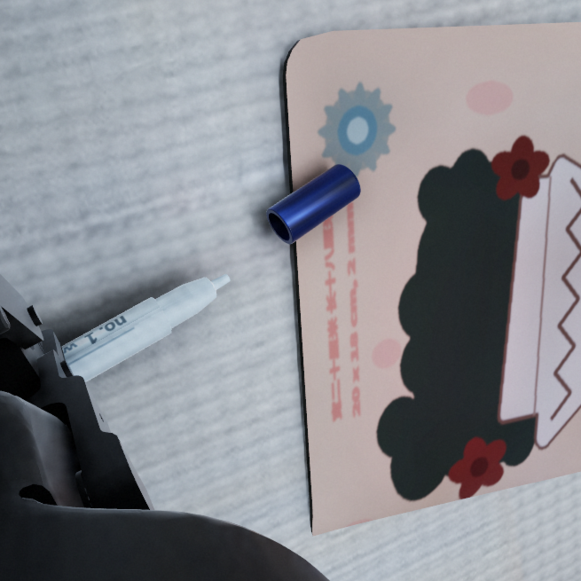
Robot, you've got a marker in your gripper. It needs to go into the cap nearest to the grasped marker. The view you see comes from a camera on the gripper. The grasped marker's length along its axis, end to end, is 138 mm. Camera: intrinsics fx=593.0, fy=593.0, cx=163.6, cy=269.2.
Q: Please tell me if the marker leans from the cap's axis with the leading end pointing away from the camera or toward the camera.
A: Away
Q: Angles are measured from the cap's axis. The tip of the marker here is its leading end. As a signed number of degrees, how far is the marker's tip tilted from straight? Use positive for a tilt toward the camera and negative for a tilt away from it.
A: -4°
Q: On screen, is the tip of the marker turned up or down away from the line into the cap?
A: down
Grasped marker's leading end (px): (227, 277)
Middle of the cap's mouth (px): (279, 226)
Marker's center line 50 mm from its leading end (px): (98, 350)
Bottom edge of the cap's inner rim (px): (288, 240)
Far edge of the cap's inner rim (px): (274, 230)
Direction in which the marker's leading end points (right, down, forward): [0.86, -0.47, 0.21]
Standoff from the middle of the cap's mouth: 26.1 mm
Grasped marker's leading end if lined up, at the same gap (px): (219, 267)
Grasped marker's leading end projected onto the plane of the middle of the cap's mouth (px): (288, 236)
